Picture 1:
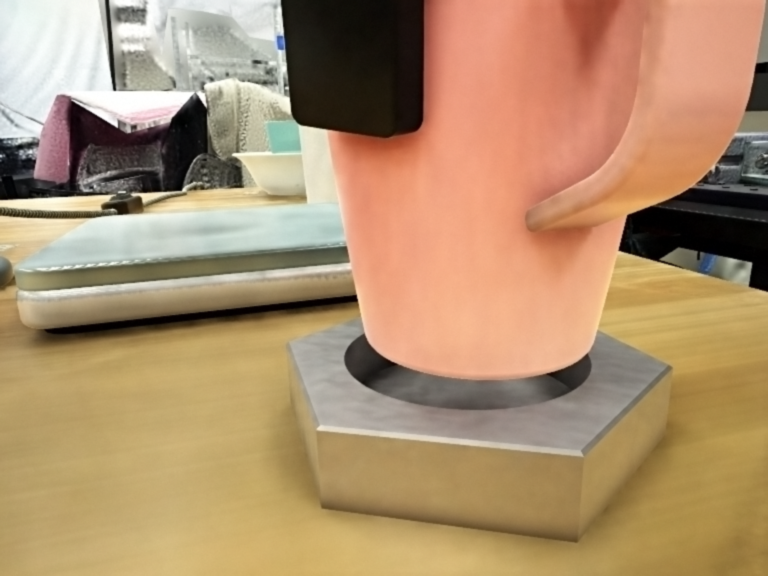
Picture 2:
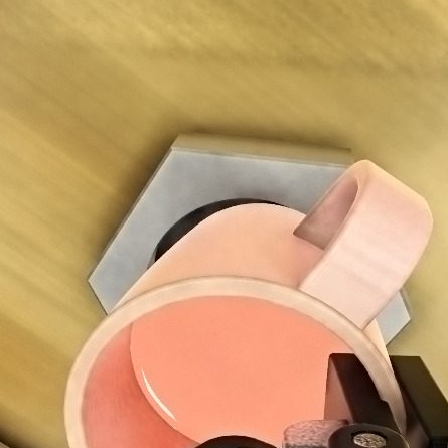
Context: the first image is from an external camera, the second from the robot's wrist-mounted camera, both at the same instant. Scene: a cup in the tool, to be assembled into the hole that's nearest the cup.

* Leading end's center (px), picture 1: (475, 335)
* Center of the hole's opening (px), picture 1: (463, 352)
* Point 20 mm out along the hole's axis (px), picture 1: (464, 267)
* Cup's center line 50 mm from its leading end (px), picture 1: (480, 88)
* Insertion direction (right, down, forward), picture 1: [0.03, 0.96, 0.27]
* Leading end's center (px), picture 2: (260, 291)
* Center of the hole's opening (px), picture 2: (246, 299)
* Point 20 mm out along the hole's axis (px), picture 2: (237, 333)
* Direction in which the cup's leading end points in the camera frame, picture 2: [0.14, -0.49, 0.86]
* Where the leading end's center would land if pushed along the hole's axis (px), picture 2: (262, 281)
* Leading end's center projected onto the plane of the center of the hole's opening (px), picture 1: (475, 363)
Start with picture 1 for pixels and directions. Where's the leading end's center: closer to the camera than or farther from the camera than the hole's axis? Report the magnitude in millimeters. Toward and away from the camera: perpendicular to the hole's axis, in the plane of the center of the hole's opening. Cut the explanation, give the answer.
Closer, 6.4 mm
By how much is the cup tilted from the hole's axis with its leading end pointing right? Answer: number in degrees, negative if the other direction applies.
0
